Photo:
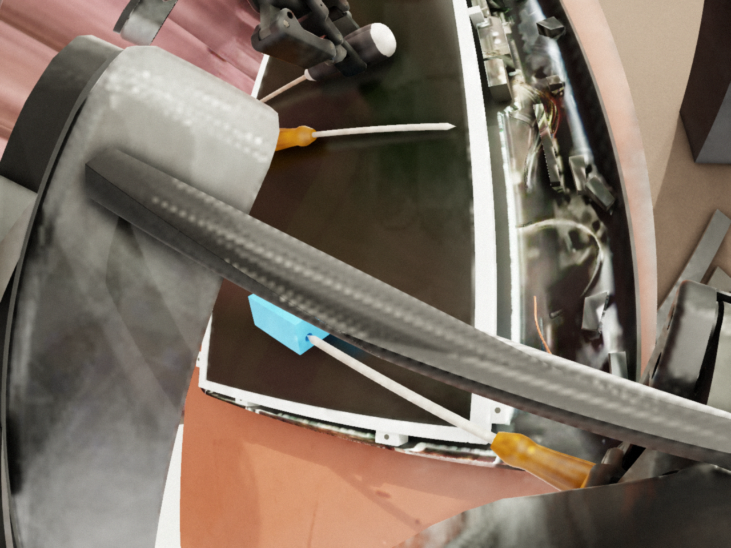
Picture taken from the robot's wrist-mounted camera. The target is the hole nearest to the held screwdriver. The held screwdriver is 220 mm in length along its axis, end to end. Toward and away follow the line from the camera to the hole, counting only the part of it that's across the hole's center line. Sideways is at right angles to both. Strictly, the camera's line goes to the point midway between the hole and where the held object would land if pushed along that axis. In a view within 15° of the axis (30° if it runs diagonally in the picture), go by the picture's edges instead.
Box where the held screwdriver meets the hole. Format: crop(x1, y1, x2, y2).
crop(270, 270, 370, 370)
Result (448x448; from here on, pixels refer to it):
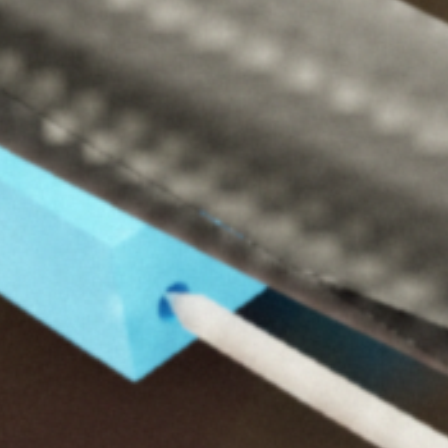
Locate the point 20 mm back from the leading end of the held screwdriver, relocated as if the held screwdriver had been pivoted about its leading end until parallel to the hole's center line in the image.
(273, 357)
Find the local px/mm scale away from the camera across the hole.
4.7
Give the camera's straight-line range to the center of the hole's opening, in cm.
21.3 cm
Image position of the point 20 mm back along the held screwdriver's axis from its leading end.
(270, 358)
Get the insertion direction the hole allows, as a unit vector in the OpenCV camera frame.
[-0.77, -0.30, 0.56]
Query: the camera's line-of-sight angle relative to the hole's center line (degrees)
52.4°
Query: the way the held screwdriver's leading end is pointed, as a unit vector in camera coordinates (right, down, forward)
[-0.76, -0.30, 0.57]
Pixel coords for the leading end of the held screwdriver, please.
(161, 291)
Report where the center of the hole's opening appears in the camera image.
(173, 302)
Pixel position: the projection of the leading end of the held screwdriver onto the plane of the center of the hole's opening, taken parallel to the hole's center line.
(160, 291)
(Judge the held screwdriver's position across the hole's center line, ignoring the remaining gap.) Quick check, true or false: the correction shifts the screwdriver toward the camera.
False
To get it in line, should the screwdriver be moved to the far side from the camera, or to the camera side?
To the far side from the camera, 3.5 mm.
